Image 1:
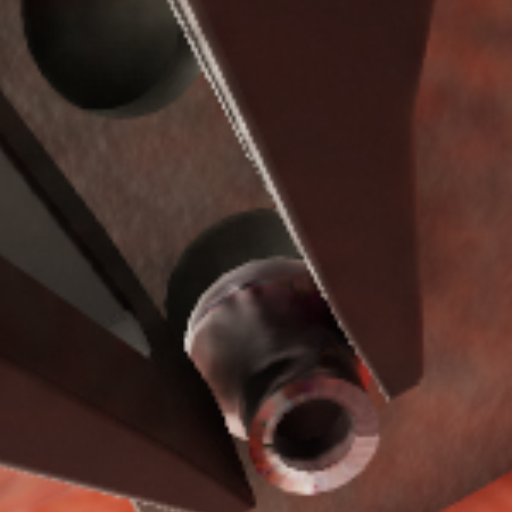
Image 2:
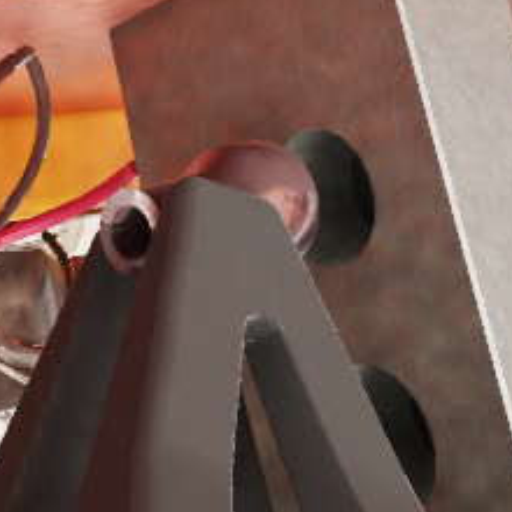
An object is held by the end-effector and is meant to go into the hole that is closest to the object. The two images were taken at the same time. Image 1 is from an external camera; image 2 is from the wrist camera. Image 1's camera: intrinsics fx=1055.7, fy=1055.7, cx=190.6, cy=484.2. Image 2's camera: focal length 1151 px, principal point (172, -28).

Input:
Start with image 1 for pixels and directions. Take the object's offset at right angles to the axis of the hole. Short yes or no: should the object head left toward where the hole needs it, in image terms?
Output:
No

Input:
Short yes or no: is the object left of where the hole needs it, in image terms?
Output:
Yes

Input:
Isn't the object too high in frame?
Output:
No

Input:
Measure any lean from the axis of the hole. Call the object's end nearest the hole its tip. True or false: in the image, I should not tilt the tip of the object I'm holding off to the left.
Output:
False

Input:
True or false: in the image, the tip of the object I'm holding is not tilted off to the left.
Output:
True

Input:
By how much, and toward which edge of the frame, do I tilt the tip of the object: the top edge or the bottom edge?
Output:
4.2° toward the bottom edge

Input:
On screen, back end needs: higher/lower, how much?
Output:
Higher, 4.2°

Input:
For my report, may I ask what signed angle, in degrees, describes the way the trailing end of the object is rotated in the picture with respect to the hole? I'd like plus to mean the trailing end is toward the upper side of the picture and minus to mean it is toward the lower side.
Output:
-4.2°
